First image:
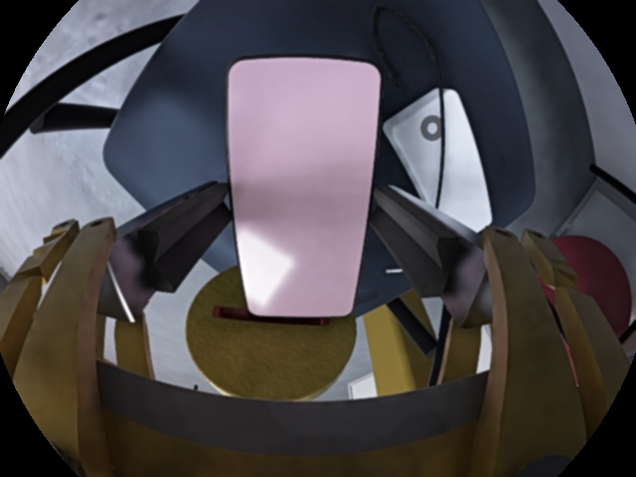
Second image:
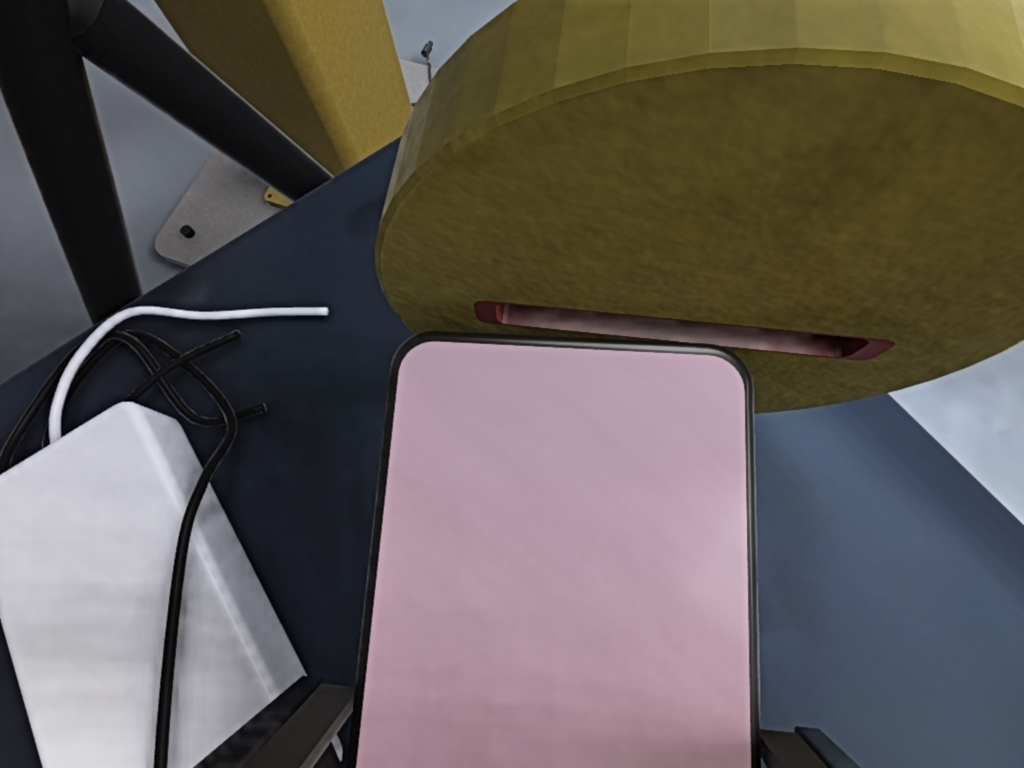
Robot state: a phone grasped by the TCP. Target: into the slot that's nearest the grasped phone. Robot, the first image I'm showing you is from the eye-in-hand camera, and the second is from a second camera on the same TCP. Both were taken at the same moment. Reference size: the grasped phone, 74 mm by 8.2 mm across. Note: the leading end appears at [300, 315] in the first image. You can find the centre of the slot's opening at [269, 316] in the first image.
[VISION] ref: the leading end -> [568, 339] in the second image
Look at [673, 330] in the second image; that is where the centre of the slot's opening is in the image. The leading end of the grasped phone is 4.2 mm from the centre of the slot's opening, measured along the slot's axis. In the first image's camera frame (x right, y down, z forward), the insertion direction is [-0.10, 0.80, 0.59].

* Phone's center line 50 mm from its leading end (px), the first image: [300, 253]
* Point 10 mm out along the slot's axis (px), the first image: [268, 308]
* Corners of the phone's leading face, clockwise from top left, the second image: [411, 326], [735, 342], [721, 351], [419, 337]
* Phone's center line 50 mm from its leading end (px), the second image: [557, 588]
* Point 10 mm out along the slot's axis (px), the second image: [672, 375]
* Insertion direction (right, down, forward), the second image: [0.13, -0.94, 0.32]
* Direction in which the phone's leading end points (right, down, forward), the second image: [0.07, -0.98, 0.18]
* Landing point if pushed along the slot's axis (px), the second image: [570, 321]
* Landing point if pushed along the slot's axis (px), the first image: [300, 318]
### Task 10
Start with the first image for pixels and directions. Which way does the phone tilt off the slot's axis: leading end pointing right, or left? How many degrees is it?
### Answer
Right, 2.7 degrees
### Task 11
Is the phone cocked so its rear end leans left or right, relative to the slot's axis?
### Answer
Left
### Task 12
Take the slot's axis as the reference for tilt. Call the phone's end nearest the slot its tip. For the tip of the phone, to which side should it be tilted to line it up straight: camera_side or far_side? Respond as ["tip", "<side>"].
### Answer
["tip", "far_side"]
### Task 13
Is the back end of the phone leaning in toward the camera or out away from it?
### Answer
away
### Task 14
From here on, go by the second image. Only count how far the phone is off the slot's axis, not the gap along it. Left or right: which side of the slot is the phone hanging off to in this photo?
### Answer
left
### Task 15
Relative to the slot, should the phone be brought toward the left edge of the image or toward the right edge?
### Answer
It should be brought toward the right edge.
